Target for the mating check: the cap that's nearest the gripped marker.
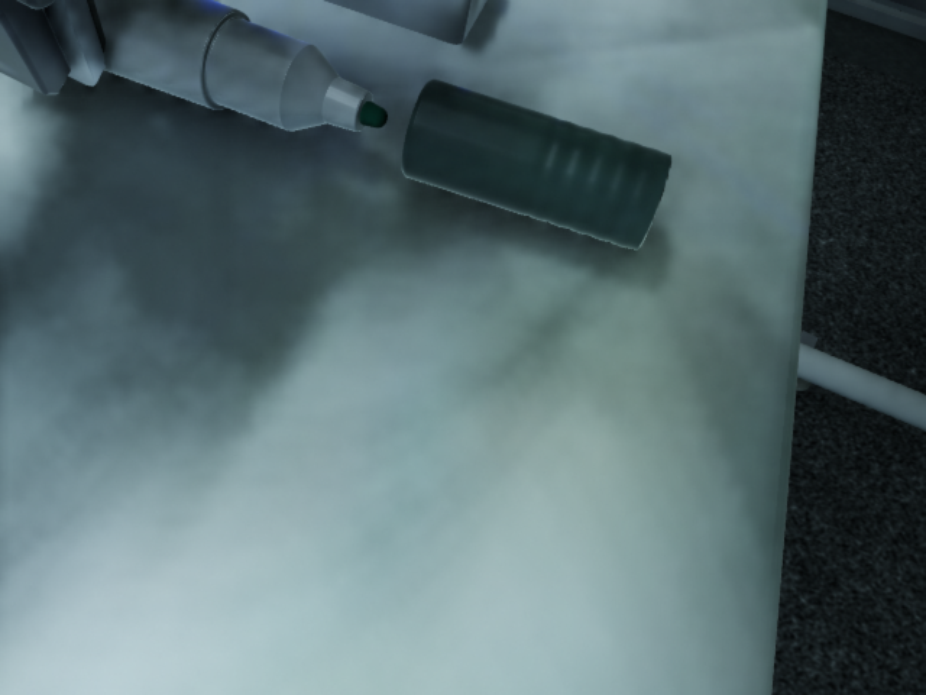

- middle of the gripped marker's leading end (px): x=386, y=120
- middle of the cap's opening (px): x=418, y=128
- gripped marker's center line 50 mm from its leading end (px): x=131, y=24
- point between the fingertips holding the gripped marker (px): x=73, y=2
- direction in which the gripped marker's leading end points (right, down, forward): [0.92, 0.38, -0.13]
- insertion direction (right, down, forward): [0.94, 0.32, -0.07]
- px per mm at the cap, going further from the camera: 1.2

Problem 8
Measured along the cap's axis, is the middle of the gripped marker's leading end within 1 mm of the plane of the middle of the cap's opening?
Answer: no
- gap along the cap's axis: 5.2 mm
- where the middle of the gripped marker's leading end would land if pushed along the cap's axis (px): x=415, y=129
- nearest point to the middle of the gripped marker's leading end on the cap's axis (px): x=389, y=118

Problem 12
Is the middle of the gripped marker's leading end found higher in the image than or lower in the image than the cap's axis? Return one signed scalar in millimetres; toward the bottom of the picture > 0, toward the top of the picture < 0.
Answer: 0.4

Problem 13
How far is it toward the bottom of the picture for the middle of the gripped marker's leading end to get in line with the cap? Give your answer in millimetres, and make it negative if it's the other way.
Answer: -0.4

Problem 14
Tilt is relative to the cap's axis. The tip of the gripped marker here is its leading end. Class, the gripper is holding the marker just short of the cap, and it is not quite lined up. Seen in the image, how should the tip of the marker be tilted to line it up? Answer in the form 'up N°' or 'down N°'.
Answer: up 3°

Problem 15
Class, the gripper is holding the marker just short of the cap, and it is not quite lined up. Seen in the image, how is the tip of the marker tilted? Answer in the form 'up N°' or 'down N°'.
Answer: down 3°

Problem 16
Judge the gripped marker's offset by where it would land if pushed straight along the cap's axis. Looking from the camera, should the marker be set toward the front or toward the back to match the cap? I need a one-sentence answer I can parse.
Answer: It should be set toward the back.

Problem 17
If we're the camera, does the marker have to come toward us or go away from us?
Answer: away from us

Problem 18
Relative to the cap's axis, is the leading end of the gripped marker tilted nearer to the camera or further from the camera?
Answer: nearer

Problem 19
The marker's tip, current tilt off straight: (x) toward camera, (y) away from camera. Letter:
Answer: x
